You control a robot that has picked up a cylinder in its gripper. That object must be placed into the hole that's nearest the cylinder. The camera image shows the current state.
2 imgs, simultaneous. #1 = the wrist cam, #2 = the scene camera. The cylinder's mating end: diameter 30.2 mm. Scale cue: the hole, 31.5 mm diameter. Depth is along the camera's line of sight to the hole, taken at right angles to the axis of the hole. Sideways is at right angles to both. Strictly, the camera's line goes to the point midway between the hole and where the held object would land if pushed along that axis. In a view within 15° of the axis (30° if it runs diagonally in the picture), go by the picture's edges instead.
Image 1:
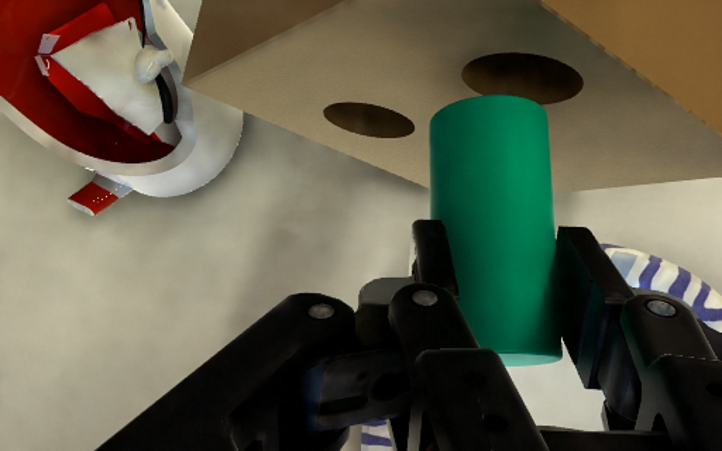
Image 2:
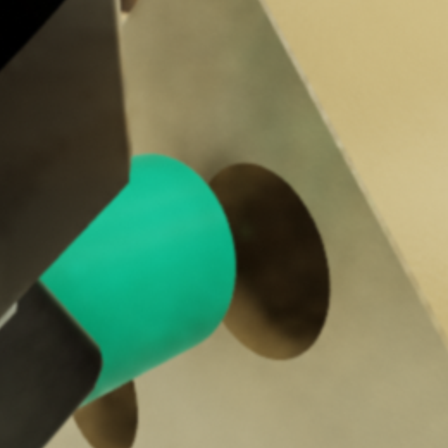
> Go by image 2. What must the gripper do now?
Swing the cylinder's tail end 11° away from the camera, pivoting on its leading end. Move the cylinder 6.4 mm down in the image and 4.3 mm towards the camera. Then push it straight in.
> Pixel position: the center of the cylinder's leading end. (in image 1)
(487, 120)
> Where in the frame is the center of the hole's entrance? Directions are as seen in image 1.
(521, 80)
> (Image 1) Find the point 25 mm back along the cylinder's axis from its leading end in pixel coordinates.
(491, 212)
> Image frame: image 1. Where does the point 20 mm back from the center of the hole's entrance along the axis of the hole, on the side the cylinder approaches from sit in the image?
(510, 151)
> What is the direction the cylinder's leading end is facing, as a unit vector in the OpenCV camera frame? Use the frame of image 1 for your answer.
[0.01, -0.96, 0.29]
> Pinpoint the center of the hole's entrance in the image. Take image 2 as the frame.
(256, 260)
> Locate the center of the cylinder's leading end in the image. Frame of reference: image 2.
(159, 250)
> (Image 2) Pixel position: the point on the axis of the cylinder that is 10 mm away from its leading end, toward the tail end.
(108, 269)
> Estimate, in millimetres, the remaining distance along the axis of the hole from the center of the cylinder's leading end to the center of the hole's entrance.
13.6 mm
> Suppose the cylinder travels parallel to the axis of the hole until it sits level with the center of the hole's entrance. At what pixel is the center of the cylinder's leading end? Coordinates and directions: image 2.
(228, 227)
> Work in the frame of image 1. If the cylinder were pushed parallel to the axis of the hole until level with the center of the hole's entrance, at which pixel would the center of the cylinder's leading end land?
(495, 72)
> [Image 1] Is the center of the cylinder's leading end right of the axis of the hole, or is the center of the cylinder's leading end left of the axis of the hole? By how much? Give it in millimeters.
7.0 mm left
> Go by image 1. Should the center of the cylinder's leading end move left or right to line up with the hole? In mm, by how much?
7.0 mm right
